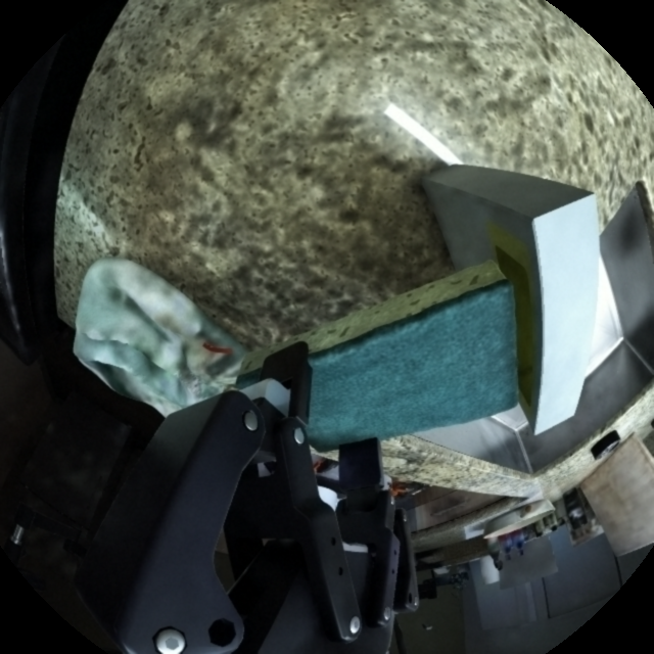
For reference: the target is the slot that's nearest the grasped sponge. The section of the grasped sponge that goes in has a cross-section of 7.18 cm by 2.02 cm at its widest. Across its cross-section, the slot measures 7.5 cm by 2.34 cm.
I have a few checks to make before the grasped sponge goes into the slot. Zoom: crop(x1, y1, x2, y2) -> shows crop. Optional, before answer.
crop(290, 140, 620, 470)
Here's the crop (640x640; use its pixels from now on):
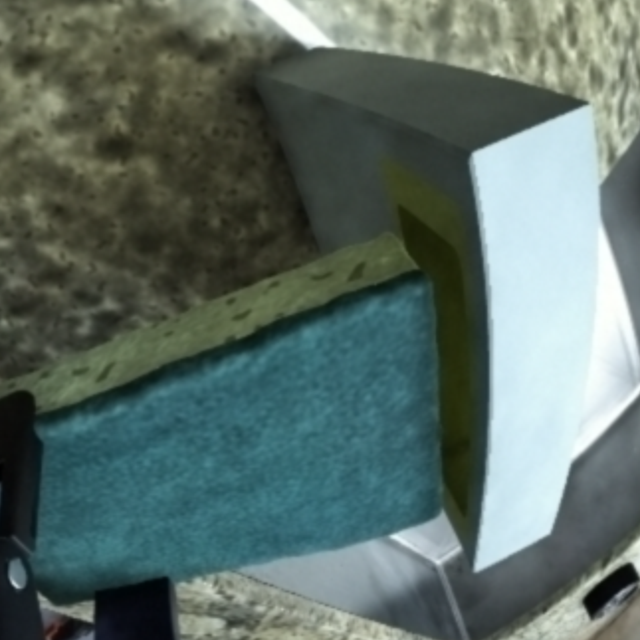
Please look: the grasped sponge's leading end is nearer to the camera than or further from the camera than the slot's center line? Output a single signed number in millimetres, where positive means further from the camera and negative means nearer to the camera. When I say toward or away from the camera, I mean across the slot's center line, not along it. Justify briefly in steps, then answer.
Leading end at [432, 390], slot at [443, 382]
Gap along the axis ≈ 2.0 mm
Pushed straight in, it lands at [440, 386]
Its miss has a component of 4.5 px further from the camera
Scale that way ≈ 1.37 px/mm
Offset = 4.5 / 1.37 = 3.3 mm
=> +3.3
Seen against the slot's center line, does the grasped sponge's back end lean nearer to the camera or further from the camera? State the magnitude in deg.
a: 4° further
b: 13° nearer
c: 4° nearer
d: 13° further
a
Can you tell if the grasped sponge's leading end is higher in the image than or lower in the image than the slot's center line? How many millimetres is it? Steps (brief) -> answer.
Leading end at [432, 390], slot at [443, 382]
Gap along the axis ≈ 2.0 mm
Pushed straight in, it lands at [440, 386]
Its miss has a component of 2.3 px toward the bottom of the picture
Scale that way ≈ 4.79 px/mm
Offset = 2.3 / 4.79 = 0.5 mm
=> Lower, 0.5 mm
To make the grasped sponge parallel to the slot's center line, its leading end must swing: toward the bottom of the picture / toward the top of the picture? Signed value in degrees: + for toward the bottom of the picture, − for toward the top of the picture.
-4
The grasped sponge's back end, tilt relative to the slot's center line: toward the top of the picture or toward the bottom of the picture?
Up
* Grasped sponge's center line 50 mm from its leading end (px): [218, 462]
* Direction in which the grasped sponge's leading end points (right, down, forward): [0.85, -0.33, -0.41]
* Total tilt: 6°
